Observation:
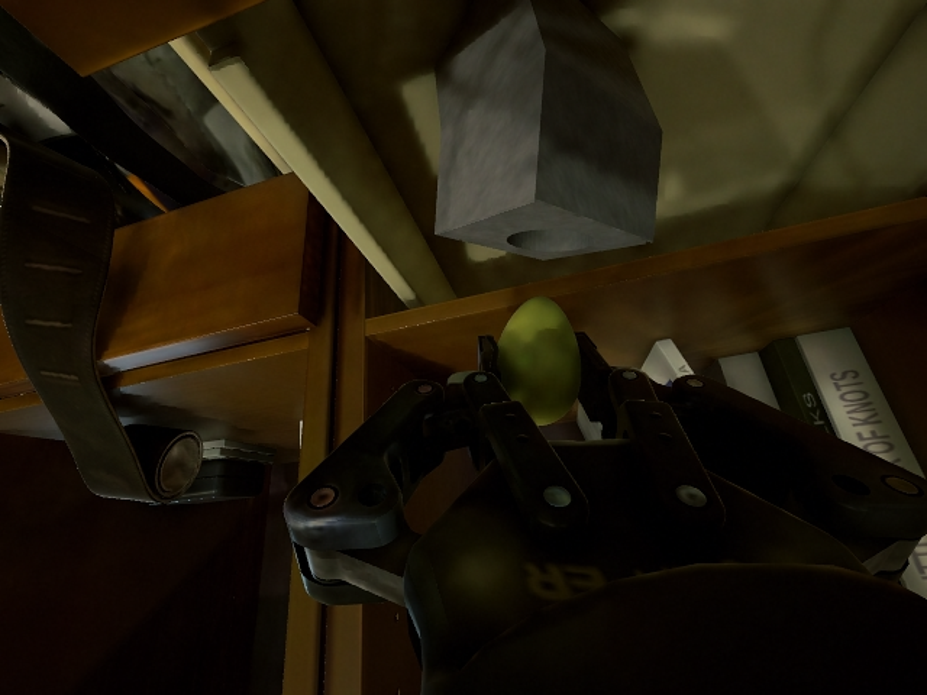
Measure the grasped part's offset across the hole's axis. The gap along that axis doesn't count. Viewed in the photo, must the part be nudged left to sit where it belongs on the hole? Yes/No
No
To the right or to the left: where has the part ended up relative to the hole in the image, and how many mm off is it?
To the left, 2.1 mm
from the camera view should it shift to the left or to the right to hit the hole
to the right
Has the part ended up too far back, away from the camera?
No
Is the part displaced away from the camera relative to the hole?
No
